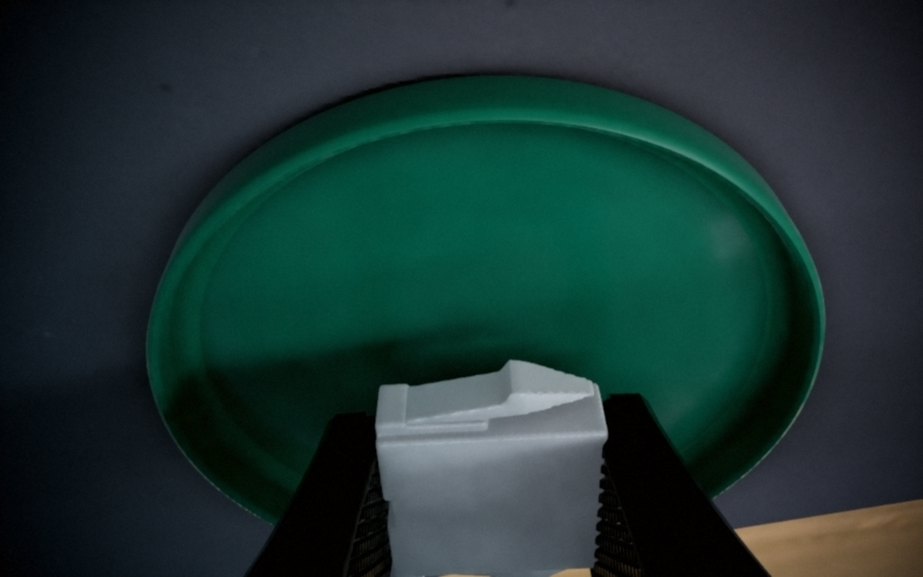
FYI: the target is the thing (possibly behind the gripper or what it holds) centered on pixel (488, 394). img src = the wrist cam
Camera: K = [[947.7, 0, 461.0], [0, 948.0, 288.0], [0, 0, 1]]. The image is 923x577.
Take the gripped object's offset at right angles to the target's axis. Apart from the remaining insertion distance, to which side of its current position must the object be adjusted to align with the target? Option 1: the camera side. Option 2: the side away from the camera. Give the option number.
1
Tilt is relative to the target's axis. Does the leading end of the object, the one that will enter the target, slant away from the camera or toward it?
away
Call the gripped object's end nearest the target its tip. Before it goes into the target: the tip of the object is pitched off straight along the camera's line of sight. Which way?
Away from the lens
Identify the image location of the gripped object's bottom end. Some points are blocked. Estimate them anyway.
(492, 455)
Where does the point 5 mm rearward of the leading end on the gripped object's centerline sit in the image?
(494, 483)
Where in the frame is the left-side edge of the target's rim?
(171, 418)
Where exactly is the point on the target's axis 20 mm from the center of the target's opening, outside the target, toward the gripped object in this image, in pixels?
(498, 526)
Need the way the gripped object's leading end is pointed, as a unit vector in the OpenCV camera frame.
[-0.01, -0.53, 0.85]
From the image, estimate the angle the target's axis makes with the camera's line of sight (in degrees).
50°
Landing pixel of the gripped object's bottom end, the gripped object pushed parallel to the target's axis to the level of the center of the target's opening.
(488, 400)
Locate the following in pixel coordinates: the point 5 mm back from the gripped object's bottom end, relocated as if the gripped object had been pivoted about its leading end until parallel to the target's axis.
(495, 489)
